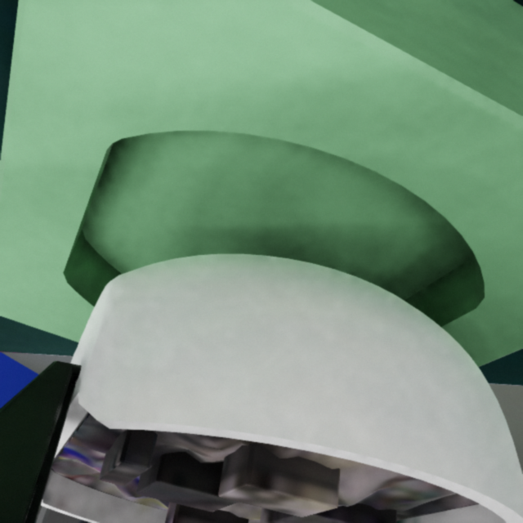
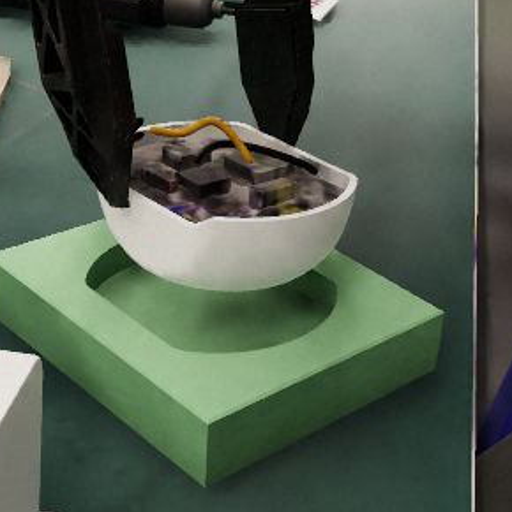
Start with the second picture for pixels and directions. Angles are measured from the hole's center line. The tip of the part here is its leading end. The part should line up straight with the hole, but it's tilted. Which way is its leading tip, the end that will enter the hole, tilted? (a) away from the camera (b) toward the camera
b

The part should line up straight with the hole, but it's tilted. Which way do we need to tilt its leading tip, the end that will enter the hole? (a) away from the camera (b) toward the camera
a

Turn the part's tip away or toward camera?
away

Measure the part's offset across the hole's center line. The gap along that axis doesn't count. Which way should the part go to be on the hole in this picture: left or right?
left

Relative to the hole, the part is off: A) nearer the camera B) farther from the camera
B

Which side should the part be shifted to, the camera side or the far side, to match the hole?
The camera side, 3.9 mm.
